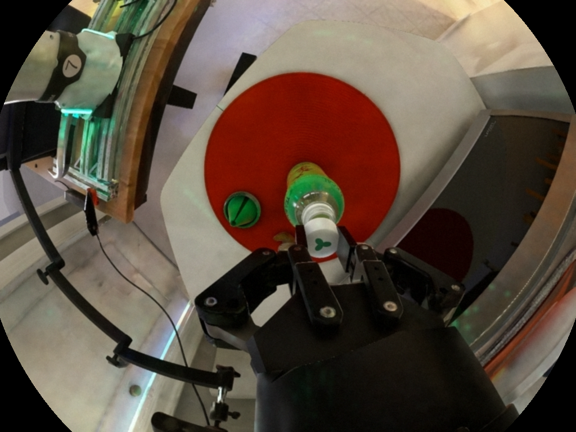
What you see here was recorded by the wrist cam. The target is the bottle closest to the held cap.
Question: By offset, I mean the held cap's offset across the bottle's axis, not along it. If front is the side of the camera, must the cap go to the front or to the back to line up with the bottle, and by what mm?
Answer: To the front, 1.9 mm.
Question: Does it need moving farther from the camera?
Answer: No.
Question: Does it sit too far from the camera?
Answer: Yes.
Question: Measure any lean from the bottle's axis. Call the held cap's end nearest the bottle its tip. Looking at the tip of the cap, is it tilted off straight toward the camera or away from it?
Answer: Toward
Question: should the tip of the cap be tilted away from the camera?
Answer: yes
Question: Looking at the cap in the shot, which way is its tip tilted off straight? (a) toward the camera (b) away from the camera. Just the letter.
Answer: a
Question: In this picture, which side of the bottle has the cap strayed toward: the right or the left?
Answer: It has strayed toward the left.
